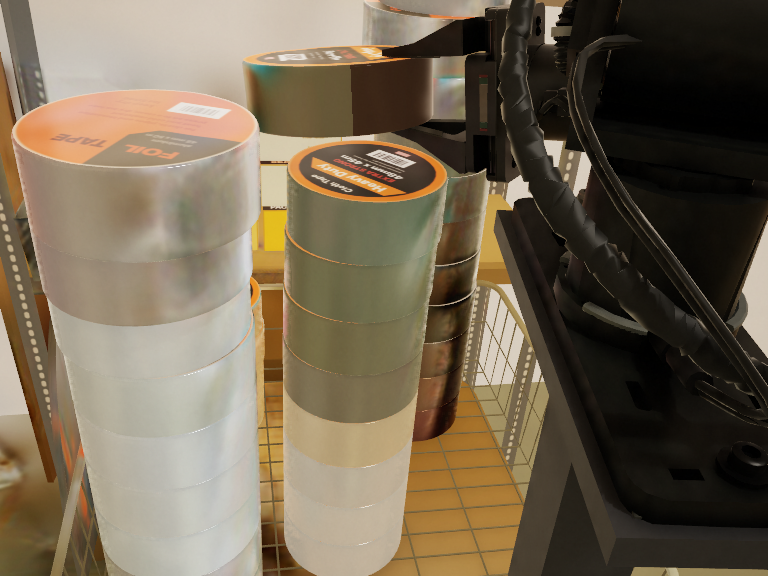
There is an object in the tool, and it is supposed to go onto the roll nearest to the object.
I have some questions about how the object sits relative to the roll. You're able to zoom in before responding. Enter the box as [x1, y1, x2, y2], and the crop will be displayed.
[170, 0, 580, 410]
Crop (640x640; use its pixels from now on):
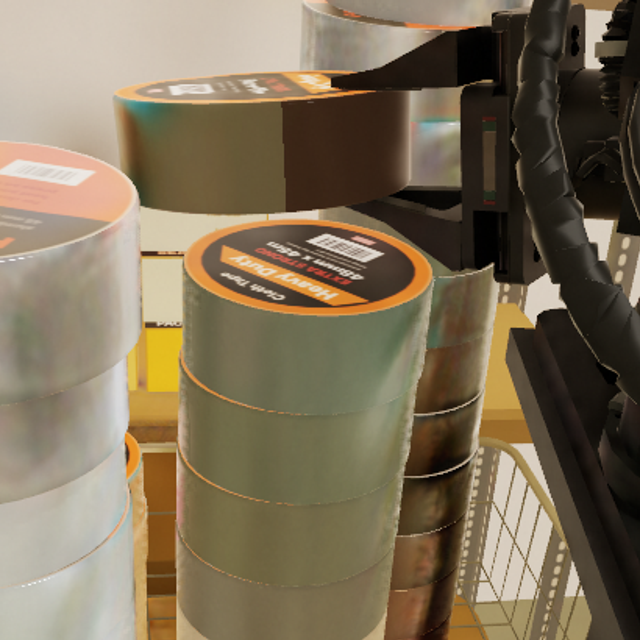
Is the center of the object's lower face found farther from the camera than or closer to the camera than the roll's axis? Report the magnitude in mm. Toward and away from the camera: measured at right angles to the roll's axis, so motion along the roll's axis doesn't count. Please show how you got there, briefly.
Lower end at (267,186), roll at (308,262)
Gap along the axis ≈ 43.5 mm
Pushed straight on, it lands at (264,273)
Its miss has a component of 13.4 px closer to the camera
Scale that way ≈ 0.79 px/mm
Offset = 13.4 / 0.79 = 17.0 mm
Answer: Closer, 17.0 mm
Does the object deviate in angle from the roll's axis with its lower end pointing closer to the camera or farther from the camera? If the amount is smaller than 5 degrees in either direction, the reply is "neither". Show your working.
If it were straight, the object would be seen about 72° from end-on
It's seen about 80° from end-on
Its rear end leans 80 - 72 = 8° farther from the camera, so its lower end points closer to the camera
Answer: Closer
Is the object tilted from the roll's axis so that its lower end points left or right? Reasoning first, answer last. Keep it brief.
Lower end at (267,186)
30 mm back along its center line: (263,119)
If it were straight, that would be at (269,121)
The difference has a component of 6.4 px left
At about 2.22 px/mm, that's 6.4 / 2.22 = 2.9 mm
Its rear end leans asin(2.9 / 30) = 6° that way, so its lower end points right
Answer: Right
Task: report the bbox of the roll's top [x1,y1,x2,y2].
[183, 218, 432, 315]
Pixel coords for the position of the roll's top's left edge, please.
(183,255)
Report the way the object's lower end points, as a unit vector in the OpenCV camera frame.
[0.03, 0.92, 0.40]
